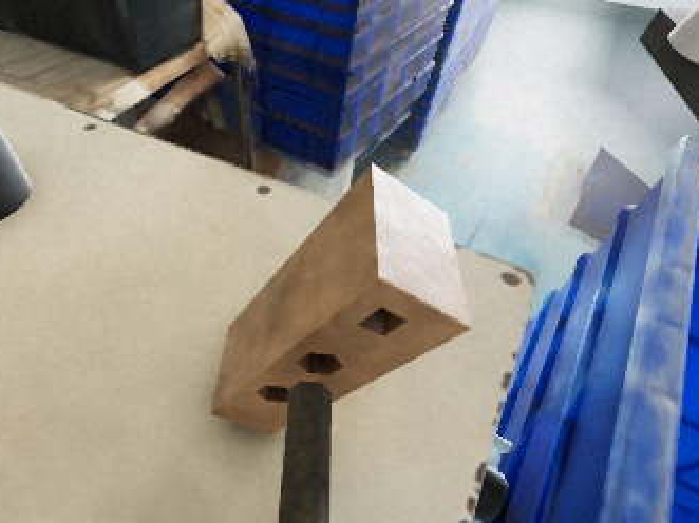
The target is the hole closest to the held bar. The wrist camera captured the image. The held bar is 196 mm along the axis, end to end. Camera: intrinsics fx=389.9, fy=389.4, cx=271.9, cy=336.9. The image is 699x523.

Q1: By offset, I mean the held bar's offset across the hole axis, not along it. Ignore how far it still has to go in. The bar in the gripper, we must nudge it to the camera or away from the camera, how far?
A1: Away from the camera, 8.2 mm.

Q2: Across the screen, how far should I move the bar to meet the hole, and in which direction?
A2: 2.0 mm to the right

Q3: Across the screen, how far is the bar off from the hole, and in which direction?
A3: 2.0 mm to the left
